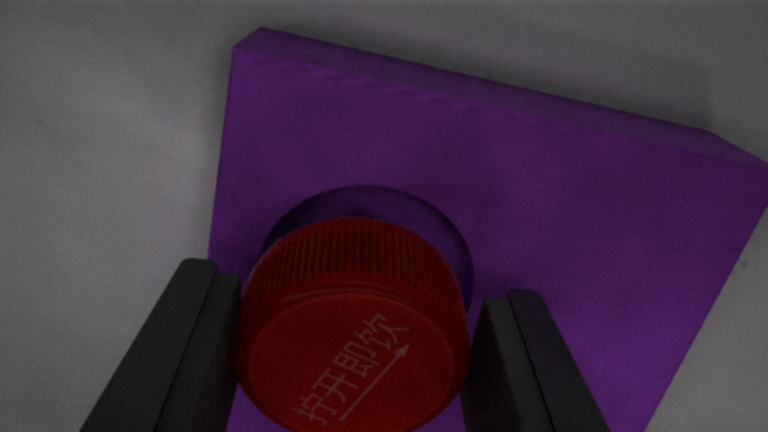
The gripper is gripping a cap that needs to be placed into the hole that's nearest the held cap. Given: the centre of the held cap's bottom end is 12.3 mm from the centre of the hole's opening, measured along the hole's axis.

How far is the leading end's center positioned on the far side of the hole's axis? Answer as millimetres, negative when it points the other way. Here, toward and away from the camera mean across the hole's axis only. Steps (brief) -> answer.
Leading end at (353, 305), hole at (365, 286)
Gap along the axis ≈ 12.3 mm
Pushed straight in, it lands at (355, 262)
Its miss has a component of 23.7 px to the near side
Scale that way ≈ 5.41 px/mm
Offset = 23.7 / 5.41 = 4.4 mm
Answer: -4.4
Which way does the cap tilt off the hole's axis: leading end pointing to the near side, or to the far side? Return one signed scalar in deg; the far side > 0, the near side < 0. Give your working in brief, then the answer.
Leading end at (353, 305)
10 mm back along its center line: (352, 358)
If it were straight, that would be at (351, 350)
The difference has a component of 7.8 px to the far side
At about 6.5 px/mm, that's 7.8 / 6.5 = 1.2 mm
Its back end leans asin(1.2 / 10) = 7° that way, so its leading end points to the near side
Answer: -7
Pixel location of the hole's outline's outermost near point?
(369, 184)
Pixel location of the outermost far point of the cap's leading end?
(351, 381)
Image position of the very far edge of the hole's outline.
(361, 373)
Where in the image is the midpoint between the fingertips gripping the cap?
(357, 335)
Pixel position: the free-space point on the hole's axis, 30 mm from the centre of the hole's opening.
(362, 423)
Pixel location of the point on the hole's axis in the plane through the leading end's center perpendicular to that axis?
(364, 332)
